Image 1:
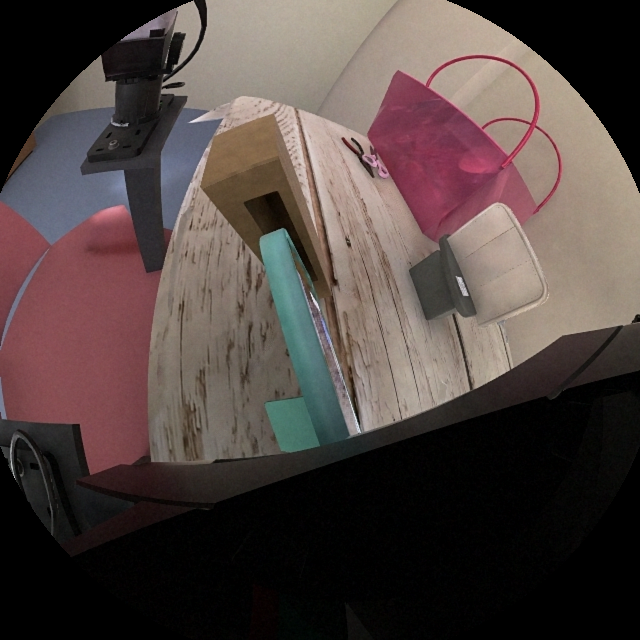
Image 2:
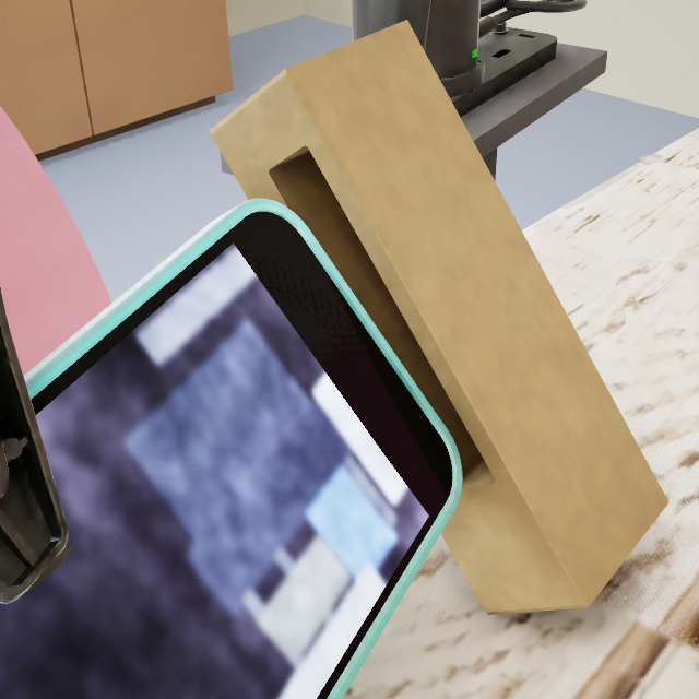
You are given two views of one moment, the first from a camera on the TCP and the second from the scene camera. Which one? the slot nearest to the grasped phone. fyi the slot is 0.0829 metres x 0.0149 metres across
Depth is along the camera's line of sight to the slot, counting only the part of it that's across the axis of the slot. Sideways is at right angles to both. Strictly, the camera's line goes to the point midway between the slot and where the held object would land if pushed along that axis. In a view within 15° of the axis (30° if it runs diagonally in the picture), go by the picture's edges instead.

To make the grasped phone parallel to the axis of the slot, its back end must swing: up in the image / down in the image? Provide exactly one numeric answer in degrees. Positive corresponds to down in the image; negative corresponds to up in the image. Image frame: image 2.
-10
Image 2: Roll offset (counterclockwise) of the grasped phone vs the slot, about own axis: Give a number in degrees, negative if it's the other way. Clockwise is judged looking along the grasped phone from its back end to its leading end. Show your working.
Across its leading end, its midline runs from (278, 214) to (444, 451)
Matched to the slot, that would run from (275, 215) to (447, 451)
So it's rolled about 2° clockwise
Answer: -2
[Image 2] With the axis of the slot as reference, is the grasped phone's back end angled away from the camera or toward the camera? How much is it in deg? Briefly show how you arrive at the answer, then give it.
If it were straight, the grasped phone would be seen about 49° from end-on
It's seen about 44° from end-on
Its back end leans 49 - 44 = 5° toward the camera, so its leading end points away from the camera
Answer: Toward, 5°
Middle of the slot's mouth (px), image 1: (289, 250)
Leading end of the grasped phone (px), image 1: (290, 259)
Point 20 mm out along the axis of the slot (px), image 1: (294, 283)
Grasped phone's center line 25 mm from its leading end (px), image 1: (304, 304)
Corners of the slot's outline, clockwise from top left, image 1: (242, 202), (277, 190), (318, 280), (297, 285)
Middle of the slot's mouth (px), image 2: (381, 326)
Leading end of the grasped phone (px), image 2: (364, 337)
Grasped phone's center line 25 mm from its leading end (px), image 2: (307, 404)
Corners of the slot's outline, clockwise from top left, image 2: (266, 171), (306, 144), (496, 482), (449, 492)
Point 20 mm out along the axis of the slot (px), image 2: (322, 368)
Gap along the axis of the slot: 5.6 mm
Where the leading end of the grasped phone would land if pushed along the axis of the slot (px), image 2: (380, 326)
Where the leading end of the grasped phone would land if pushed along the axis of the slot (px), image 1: (289, 250)
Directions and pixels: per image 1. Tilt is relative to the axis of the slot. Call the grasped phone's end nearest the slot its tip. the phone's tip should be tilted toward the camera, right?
no
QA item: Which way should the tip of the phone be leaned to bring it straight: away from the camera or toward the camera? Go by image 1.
The tip should be leaned 7° away from the camera.
